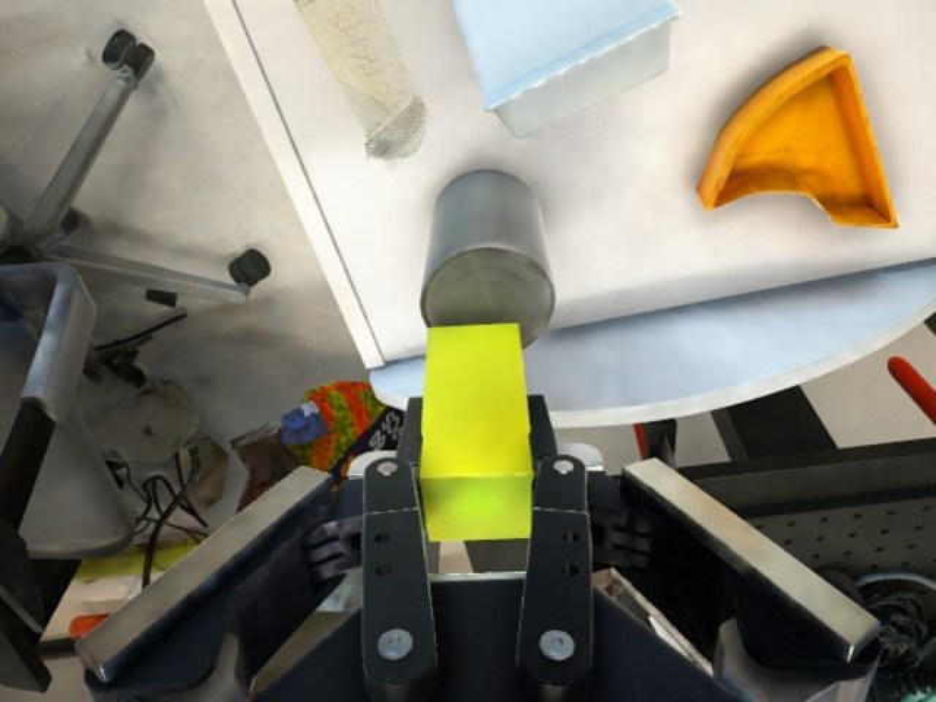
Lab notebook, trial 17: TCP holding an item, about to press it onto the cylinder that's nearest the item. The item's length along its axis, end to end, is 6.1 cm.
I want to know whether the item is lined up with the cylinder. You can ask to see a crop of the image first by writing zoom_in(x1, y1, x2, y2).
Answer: zoom_in(260, 180, 630, 550)
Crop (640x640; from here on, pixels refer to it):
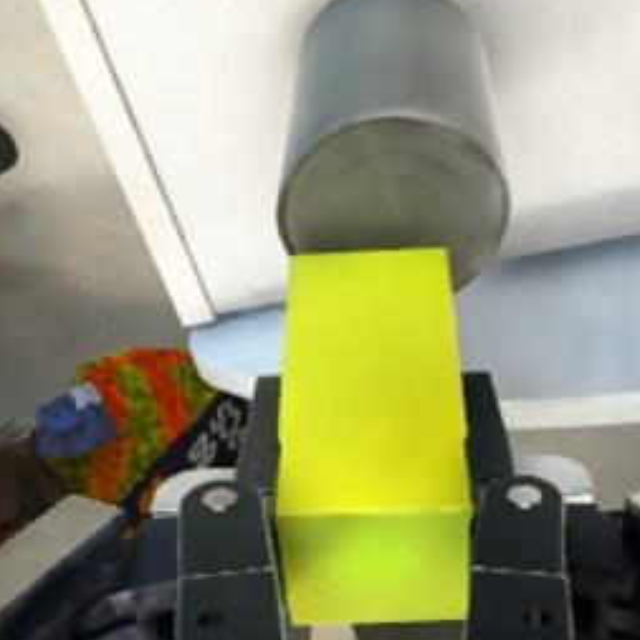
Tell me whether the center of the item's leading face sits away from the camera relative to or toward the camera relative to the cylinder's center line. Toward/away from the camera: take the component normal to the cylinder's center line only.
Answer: Away
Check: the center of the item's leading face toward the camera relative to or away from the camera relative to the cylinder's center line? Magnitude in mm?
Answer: Away, 19.3 mm
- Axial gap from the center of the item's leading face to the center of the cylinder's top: 2.8 mm
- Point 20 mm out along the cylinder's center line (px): (394, 281)
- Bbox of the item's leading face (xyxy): [289, 245, 448, 364]
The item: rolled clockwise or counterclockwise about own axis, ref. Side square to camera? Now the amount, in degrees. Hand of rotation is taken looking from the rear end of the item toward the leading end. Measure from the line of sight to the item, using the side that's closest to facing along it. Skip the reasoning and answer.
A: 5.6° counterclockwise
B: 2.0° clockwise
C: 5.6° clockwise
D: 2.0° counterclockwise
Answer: D
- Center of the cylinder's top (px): (393, 216)
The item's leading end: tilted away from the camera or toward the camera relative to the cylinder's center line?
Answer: Toward
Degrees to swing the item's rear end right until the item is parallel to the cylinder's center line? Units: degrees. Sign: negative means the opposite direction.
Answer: -1.2
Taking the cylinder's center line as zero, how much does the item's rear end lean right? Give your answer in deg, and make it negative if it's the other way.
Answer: 1.2
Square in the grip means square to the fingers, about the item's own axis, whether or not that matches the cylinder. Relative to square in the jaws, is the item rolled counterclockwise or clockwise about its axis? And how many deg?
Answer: Counterclockwise, 0.8°
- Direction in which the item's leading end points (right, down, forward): [-0.01, -0.66, 0.75]
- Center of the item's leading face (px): (372, 307)
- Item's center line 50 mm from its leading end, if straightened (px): (370, 501)
